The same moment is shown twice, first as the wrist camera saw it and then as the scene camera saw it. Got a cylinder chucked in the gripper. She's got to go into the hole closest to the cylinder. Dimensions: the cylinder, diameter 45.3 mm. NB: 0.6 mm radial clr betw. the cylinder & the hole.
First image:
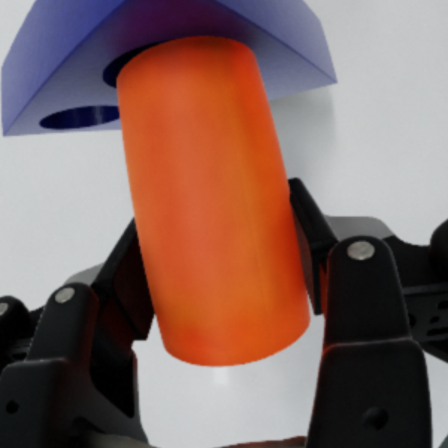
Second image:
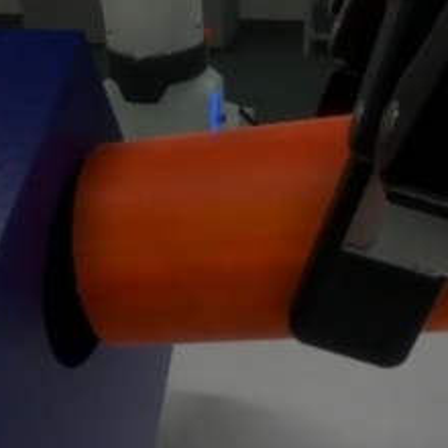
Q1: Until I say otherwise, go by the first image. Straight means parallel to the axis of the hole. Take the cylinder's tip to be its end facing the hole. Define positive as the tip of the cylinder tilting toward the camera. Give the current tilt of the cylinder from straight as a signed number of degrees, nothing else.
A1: -9
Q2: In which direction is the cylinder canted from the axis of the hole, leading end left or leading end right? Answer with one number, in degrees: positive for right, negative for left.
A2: -1
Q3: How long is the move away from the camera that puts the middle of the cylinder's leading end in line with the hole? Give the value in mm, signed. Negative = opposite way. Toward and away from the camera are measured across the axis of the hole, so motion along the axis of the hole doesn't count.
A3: 2.4
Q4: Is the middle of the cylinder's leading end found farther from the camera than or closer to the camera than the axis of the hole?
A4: closer
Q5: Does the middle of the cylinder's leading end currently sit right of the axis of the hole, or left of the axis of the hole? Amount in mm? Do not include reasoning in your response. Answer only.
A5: 4.4 mm right
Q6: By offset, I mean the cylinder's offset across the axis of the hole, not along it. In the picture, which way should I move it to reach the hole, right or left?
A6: left
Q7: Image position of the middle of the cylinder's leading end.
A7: [187, 76]
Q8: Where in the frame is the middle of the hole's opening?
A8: [172, 69]
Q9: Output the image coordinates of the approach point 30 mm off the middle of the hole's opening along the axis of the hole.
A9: [186, 158]
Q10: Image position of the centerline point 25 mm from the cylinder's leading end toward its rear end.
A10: [201, 150]
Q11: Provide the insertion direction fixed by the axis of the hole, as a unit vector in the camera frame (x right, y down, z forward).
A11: [-0.17, -0.99, -0.01]
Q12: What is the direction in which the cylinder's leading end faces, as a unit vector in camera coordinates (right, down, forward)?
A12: [-0.19, -0.97, 0.14]
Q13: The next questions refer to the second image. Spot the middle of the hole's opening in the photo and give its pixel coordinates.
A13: [89, 258]
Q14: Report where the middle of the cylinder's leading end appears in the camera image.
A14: [113, 242]
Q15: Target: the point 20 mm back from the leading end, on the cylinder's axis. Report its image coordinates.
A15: [198, 235]
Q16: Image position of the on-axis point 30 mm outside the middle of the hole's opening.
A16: [221, 269]
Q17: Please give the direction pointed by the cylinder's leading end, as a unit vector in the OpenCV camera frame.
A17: [-0.97, 0.11, 0.20]
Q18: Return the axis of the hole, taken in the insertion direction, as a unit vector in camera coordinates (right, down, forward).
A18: [-0.98, -0.05, 0.20]
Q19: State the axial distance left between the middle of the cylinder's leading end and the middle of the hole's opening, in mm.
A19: 4.0
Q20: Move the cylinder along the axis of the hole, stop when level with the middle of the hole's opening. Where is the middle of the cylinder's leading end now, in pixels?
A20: [96, 241]
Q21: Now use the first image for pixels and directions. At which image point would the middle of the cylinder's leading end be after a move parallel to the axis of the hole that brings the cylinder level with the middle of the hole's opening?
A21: [185, 65]
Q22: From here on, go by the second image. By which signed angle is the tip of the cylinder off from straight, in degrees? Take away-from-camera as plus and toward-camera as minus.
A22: +2°
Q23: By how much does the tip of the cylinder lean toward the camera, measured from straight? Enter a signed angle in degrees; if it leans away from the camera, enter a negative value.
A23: -2°
